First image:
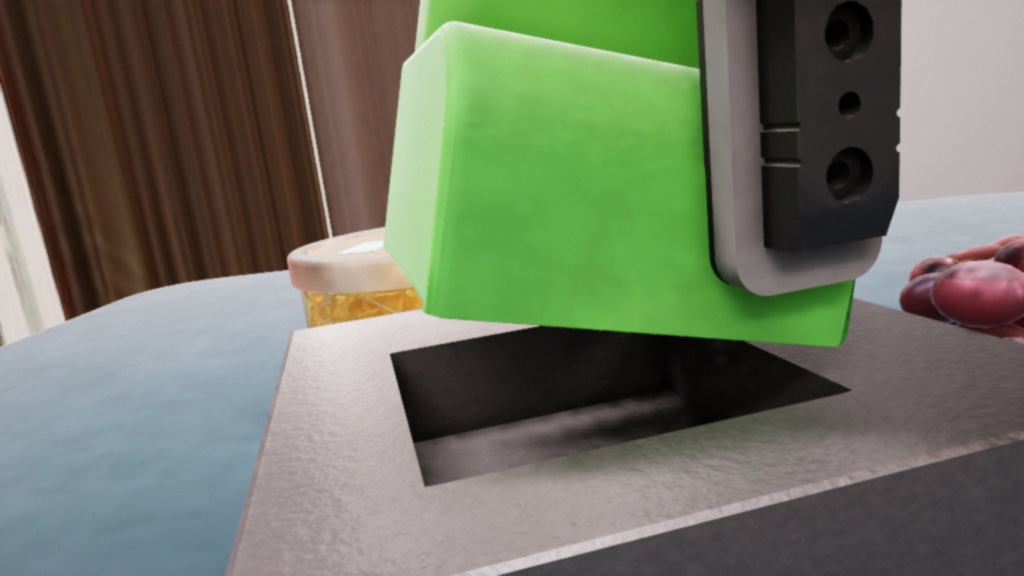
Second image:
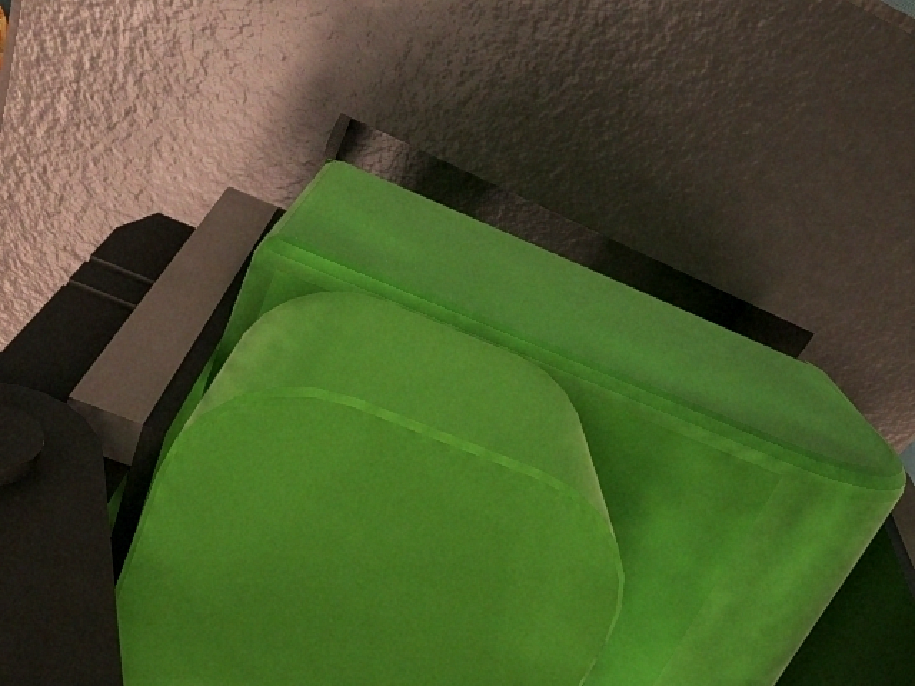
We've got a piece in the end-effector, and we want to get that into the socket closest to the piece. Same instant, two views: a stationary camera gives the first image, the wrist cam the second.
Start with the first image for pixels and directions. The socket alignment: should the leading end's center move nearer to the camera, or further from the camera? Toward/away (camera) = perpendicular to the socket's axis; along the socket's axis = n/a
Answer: Further
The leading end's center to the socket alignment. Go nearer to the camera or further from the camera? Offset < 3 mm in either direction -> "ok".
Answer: ok
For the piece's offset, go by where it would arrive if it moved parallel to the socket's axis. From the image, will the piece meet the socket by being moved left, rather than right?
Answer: Yes
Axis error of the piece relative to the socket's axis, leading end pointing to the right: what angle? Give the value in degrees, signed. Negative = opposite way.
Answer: -14
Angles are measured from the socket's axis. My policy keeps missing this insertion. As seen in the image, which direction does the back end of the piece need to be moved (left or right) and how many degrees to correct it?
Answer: Left, 14 degrees
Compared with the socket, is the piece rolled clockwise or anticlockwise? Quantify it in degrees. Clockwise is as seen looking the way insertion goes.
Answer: Anticlockwise, 1°
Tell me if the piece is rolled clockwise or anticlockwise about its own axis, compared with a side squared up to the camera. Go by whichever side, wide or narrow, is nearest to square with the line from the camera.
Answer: Anticlockwise
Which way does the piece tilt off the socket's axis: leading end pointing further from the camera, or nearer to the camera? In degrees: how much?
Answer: Nearer, 4°
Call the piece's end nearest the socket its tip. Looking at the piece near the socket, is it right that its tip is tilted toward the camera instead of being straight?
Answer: Yes
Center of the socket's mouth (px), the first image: (578,368)
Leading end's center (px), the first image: (574,289)
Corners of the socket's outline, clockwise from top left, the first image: (389,353), (661,303), (853,390), (424,487)
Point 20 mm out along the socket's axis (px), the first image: (567,262)
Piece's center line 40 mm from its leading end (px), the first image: (610,57)
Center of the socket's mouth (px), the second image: (475,414)
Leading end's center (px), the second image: (472,486)
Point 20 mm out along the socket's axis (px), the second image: (459,514)
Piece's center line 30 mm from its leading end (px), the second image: (478,639)
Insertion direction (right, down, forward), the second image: [0.11, -0.54, 0.83]
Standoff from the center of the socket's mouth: 15.1 mm
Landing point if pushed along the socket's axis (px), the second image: (483,414)
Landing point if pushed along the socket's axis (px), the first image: (582,369)
